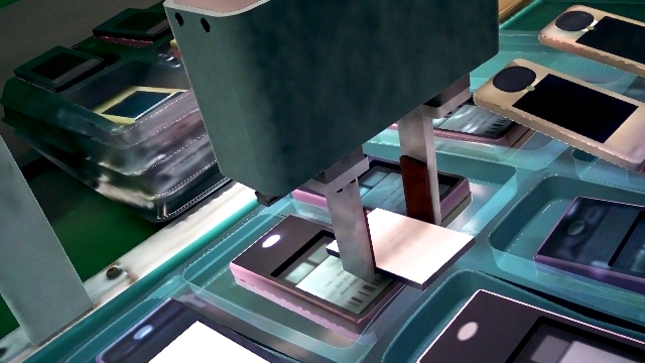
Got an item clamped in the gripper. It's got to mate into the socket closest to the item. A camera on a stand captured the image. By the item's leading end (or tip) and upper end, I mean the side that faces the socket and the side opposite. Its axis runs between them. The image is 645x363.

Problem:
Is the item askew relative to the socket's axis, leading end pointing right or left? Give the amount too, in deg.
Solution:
left, 1.9°

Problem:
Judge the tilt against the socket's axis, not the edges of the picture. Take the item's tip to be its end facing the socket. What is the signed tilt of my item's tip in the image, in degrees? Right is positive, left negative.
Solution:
-1.9°

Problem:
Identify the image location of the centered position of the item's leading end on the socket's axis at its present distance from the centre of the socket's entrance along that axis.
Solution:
[338, 265]

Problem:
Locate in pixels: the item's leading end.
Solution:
[398, 249]

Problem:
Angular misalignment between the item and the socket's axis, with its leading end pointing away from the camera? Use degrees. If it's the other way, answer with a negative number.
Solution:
-2.5

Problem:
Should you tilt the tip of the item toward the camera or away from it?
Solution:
away

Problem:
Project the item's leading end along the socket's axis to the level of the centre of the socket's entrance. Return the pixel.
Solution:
[399, 252]

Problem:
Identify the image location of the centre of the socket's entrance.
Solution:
[339, 268]

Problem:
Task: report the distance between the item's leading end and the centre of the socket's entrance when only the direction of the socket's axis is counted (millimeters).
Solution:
2 mm
